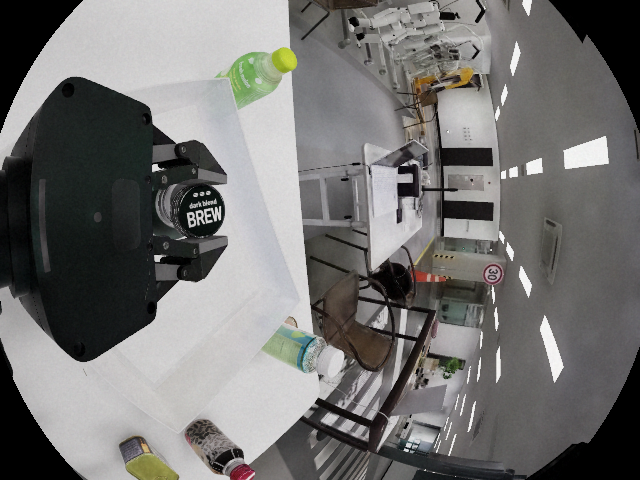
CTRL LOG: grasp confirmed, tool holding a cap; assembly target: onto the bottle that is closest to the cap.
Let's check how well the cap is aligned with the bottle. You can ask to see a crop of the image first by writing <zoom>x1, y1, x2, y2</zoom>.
<zoom>140, 150, 250, 260</zoom>
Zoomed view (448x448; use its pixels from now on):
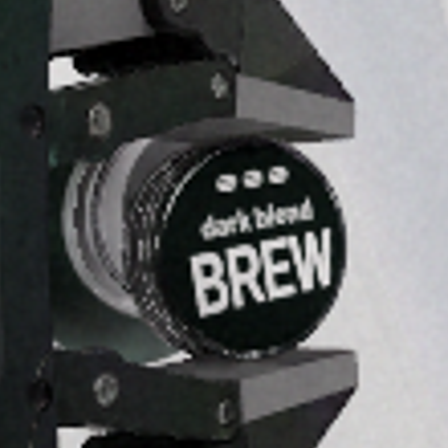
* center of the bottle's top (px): (204, 208)
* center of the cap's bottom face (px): (216, 249)
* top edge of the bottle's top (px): (198, 118)
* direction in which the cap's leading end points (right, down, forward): [-0.81, -0.08, 0.58]
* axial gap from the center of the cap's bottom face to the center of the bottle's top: 10 mm
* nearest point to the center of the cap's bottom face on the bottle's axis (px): (224, 204)
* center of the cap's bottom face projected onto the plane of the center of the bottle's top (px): (197, 251)
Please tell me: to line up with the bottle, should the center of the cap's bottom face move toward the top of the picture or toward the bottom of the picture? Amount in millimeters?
8 mm up
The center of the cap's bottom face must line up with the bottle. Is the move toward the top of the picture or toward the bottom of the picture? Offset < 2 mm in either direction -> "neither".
up
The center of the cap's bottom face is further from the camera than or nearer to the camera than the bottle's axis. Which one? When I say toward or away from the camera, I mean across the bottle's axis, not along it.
nearer
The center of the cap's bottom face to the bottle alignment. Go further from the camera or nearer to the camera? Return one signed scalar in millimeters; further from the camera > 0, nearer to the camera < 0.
2
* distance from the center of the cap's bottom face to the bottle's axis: 8 mm
